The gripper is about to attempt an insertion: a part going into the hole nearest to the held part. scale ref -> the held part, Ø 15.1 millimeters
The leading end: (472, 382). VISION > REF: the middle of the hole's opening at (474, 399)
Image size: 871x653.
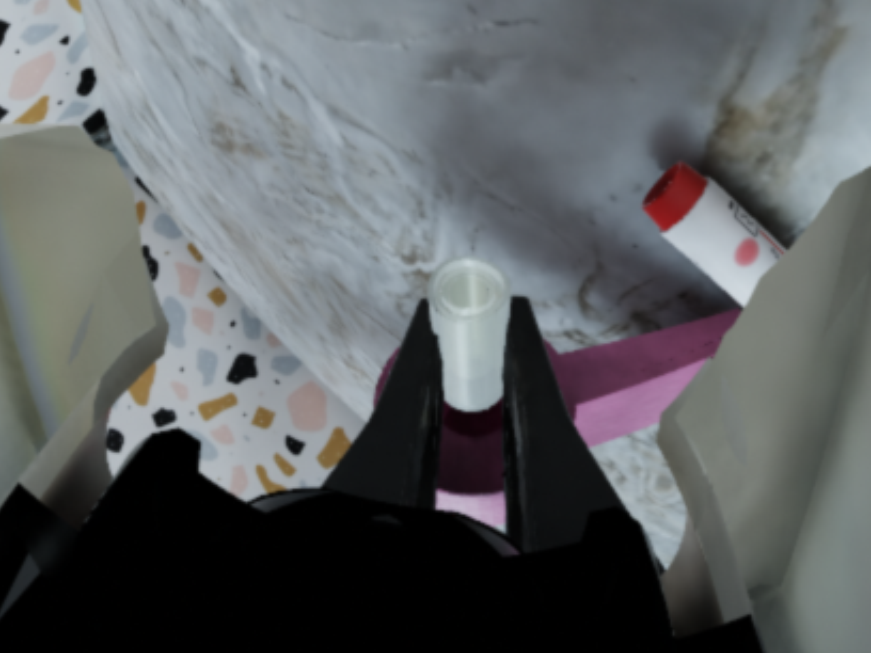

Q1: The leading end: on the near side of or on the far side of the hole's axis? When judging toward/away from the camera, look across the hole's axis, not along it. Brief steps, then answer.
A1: Leading end at (472, 382), hole at (474, 399)
Gap along the axis ≈ 7.2 mm
Pushed straight in, it lands at (473, 393)
Its miss has a component of 5.9 px to the far side
Scale that way ≈ 3.84 px/mm
Offset = 5.9 / 3.84 = 1.5 mm
=> far side
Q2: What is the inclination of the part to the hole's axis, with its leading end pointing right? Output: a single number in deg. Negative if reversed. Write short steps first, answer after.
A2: Leading end at (472, 382)
30 mm back along its center line: (469, 306)
If it were straight, that would be at (465, 318)
The difference has a component of 4.4 px right
At about 5.5 px/mm, that's 4.4 / 5.5 = 0.8 mm
Its rear end leans asin(0.8 / 30) = 2° that way, so its leading end points left
=> -2
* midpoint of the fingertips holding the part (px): (472, 314)
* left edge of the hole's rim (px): (434, 403)
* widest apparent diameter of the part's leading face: 68 px
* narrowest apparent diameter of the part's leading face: 57 px
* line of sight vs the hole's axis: 22°
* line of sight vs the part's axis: 28°
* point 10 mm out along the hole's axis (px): (472, 383)
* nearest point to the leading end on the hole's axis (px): (473, 388)
